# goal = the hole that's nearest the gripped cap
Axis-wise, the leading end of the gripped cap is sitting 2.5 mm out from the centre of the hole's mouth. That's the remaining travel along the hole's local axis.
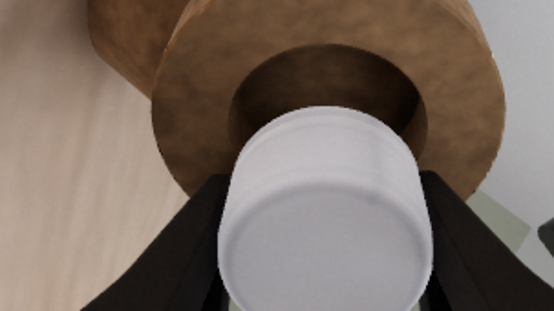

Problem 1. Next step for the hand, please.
Swing the gripped cap's tail end 6 degrees away from the camera, pivoting on its leading end. Shift the gripped cap 8.9 mm toward the camera. Then push it straight in.
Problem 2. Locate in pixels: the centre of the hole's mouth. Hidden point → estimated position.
(327, 130)
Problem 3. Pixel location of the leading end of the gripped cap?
(326, 179)
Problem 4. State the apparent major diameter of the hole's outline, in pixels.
200
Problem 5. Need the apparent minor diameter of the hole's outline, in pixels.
160
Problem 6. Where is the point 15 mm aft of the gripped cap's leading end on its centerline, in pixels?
(325, 237)
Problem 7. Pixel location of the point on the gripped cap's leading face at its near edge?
(328, 101)
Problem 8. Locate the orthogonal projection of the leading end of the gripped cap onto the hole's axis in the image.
(327, 139)
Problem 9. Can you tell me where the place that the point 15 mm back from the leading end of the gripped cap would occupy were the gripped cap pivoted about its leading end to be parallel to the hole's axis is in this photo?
(324, 245)
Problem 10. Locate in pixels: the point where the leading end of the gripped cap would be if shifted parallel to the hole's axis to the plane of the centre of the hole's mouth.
(326, 170)
